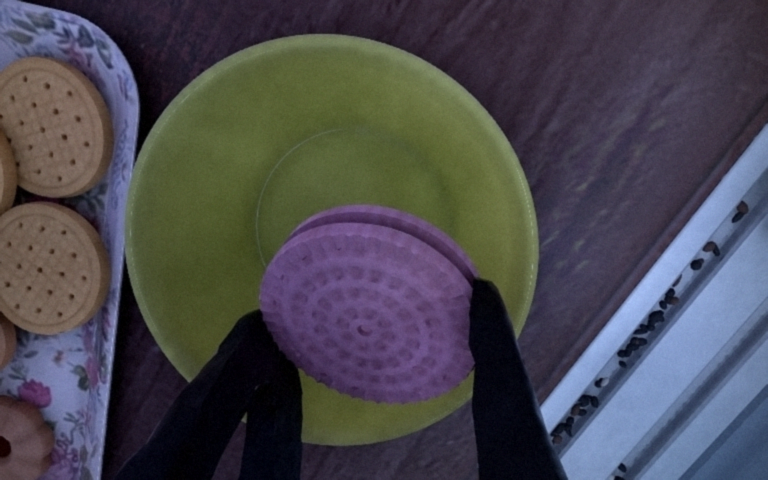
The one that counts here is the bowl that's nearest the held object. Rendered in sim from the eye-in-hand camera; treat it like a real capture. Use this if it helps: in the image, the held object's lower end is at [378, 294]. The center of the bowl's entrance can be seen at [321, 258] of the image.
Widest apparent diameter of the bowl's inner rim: 405 px
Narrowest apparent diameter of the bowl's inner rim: 382 px
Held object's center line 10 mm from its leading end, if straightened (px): [372, 310]
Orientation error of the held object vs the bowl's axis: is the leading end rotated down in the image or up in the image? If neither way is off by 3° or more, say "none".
Up
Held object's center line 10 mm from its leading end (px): [366, 325]
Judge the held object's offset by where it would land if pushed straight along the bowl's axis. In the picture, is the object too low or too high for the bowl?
It's too low in the picture.
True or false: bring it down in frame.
False
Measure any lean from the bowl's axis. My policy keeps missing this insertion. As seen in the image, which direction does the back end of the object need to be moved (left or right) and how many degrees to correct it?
Right, 8.0 degrees
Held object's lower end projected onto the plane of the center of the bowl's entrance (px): [388, 267]
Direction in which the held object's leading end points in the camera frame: [0.23, -0.55, 0.80]
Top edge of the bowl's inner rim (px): [315, 45]
